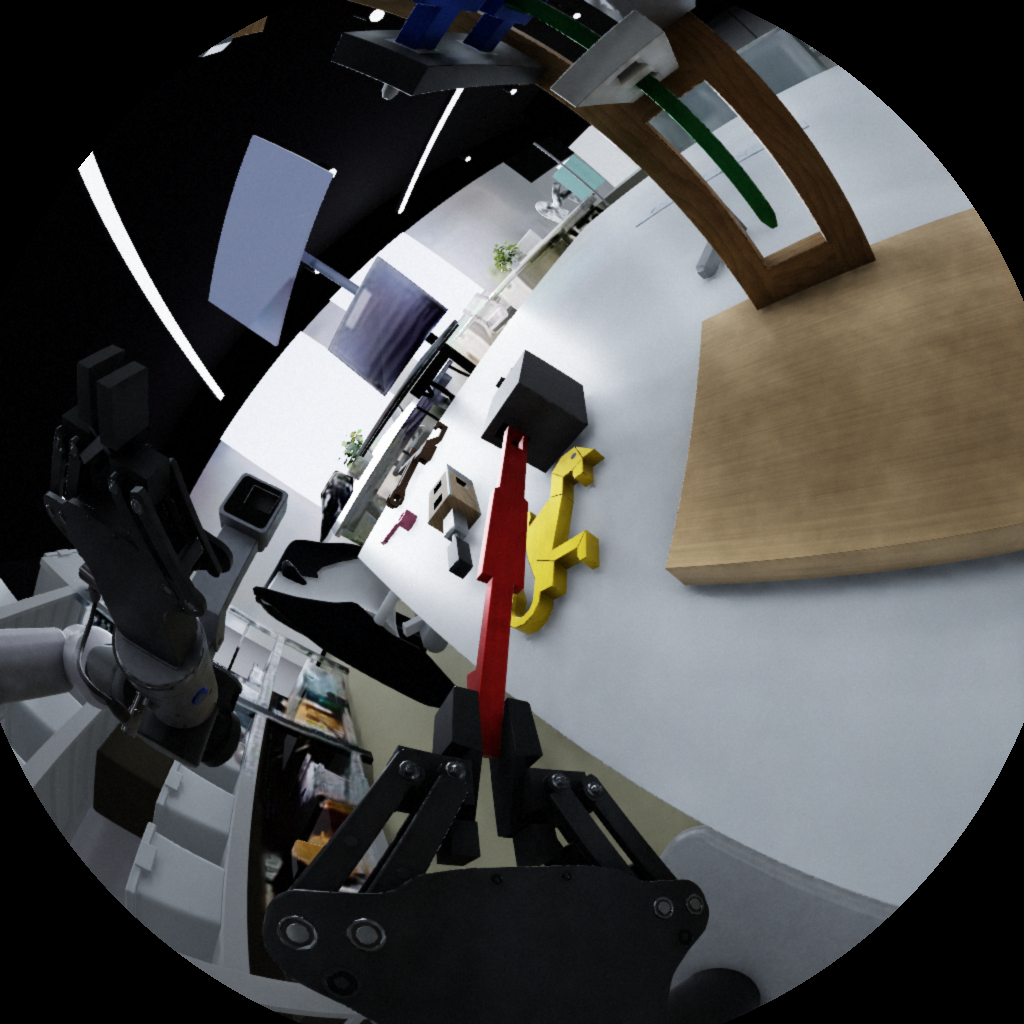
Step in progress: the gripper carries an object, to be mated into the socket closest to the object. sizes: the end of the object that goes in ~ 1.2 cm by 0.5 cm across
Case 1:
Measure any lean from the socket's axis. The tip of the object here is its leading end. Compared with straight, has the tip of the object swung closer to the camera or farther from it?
farther

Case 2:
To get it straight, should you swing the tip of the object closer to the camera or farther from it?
closer

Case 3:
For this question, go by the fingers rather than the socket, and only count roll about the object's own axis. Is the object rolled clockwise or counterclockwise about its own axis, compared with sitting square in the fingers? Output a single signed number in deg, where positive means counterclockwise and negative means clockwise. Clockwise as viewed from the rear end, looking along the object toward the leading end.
1.9

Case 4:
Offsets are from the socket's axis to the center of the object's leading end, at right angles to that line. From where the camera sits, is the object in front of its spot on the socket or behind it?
in front

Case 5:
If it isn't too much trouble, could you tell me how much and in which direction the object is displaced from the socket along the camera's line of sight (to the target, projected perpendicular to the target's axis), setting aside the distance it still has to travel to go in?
5.9 mm toward the camera

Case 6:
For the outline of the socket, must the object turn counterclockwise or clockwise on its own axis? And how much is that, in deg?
Clockwise, 3.0 degrees

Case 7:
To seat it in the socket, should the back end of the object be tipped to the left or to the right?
left

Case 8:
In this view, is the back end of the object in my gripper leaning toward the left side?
No

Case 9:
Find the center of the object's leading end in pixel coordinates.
x=516, y=430

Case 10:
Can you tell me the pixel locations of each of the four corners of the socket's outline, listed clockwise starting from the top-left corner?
x=503, y=422, x=531, y=437, x=521, y=450, x=494, y=435

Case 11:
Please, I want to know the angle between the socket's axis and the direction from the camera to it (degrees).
33.1 degrees

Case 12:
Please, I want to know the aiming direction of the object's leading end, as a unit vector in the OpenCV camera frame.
[0.06, -0.67, 0.74]

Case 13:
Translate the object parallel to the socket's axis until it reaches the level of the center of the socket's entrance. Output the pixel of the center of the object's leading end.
x=516, y=428

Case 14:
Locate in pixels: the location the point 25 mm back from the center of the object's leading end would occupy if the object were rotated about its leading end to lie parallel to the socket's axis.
x=512, y=457
